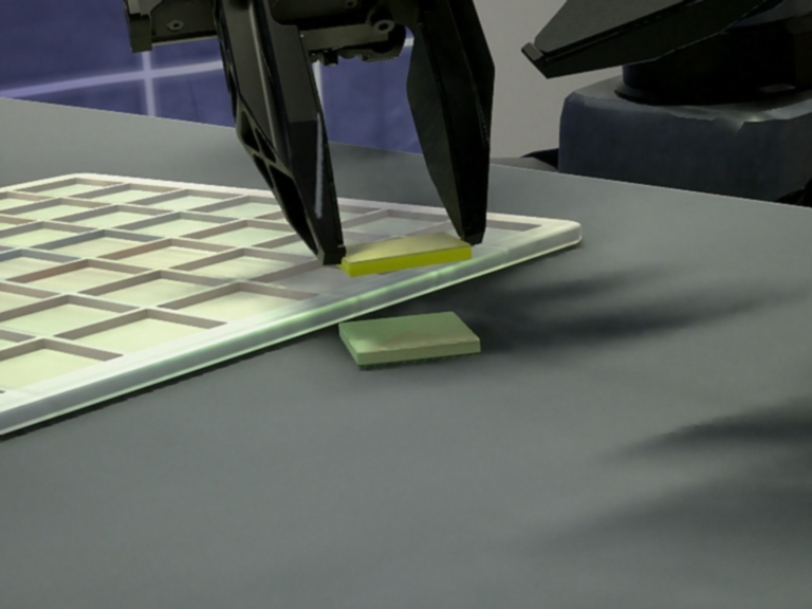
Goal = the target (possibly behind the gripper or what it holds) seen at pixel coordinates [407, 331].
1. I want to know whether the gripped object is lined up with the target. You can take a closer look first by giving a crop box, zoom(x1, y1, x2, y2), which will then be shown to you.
zoom(250, 150, 520, 420)
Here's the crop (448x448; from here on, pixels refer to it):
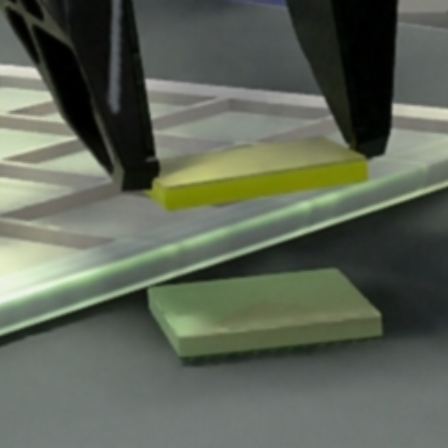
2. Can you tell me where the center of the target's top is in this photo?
x=261, y=300
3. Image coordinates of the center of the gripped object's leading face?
x=249, y=183
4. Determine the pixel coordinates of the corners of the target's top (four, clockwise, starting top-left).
x=145, y=286, x=338, y=267, x=384, y=315, x=177, y=337
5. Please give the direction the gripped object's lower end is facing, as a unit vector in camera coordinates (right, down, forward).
[0.12, 0.98, 0.17]
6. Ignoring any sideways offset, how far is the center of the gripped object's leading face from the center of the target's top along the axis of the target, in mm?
15 mm
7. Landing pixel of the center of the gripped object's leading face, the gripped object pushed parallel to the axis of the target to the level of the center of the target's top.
x=255, y=294
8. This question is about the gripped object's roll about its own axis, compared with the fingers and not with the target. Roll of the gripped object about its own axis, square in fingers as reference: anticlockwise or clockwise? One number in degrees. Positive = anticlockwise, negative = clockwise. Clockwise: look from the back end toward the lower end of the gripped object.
0
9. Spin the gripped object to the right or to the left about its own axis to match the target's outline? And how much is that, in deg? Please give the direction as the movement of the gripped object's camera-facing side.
0°
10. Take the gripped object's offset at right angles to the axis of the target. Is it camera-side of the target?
No.
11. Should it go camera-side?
Yes.
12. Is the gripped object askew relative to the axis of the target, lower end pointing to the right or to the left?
right
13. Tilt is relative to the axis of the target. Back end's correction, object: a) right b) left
a
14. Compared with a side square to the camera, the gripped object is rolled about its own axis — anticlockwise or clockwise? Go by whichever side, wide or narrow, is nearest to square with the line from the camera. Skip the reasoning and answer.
anticlockwise
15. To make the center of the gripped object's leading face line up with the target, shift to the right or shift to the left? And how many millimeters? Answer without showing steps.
1 mm right
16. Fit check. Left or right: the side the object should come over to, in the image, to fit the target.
Right
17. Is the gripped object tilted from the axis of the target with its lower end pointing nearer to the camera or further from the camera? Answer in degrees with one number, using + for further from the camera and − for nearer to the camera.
-4
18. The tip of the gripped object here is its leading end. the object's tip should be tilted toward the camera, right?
no
